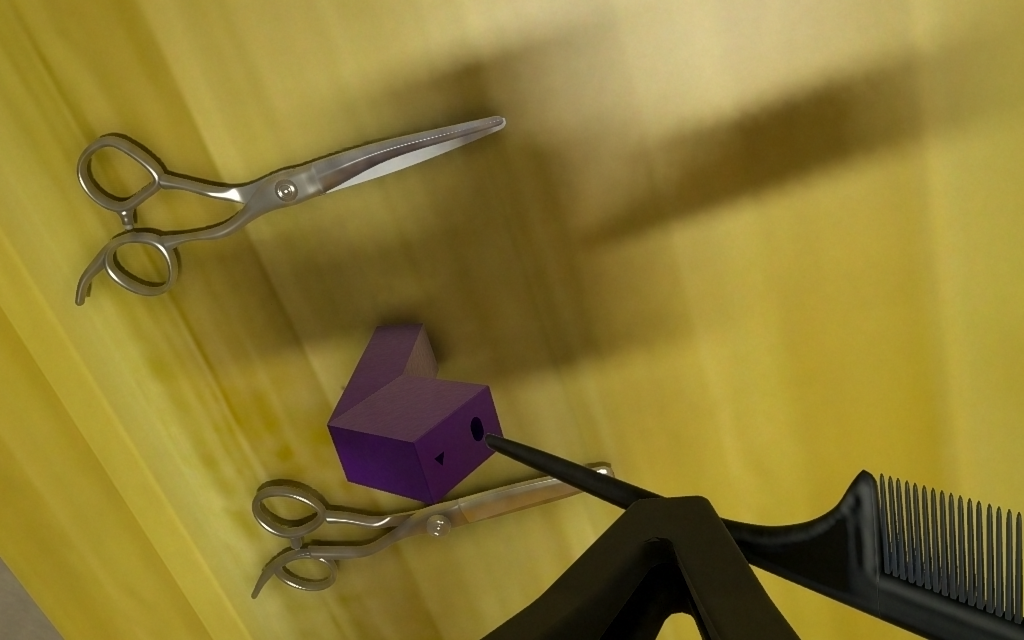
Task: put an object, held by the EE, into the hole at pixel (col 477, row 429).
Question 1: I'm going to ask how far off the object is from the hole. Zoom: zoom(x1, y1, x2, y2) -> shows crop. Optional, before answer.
zoom(300, 320, 590, 610)
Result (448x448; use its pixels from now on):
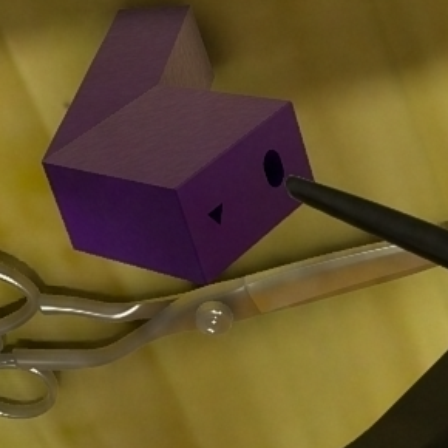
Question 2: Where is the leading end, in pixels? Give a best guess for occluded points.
(288, 185)
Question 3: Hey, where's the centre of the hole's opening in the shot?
(273, 168)
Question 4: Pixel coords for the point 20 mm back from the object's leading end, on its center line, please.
(370, 218)
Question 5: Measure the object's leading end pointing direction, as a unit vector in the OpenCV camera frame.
[-0.65, -0.14, 0.75]
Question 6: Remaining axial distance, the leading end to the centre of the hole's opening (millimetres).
19.7 mm
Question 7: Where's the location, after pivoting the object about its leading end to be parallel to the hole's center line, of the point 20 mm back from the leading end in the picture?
(384, 202)
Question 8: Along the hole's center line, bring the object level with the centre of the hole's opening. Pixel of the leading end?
(204, 169)
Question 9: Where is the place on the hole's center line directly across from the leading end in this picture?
(356, 183)
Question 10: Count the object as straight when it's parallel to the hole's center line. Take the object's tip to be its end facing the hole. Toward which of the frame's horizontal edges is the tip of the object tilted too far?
Toward the top edge
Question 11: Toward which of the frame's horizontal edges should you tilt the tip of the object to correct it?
Toward the bottom edge
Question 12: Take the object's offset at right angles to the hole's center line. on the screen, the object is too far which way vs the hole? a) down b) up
a
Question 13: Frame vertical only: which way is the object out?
Toward the bottom
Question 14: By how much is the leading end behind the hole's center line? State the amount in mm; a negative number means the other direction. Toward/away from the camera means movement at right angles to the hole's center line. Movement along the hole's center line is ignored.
-17.6
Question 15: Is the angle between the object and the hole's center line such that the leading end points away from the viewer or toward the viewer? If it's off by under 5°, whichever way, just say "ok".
away
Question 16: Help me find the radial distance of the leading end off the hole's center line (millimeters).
17.8
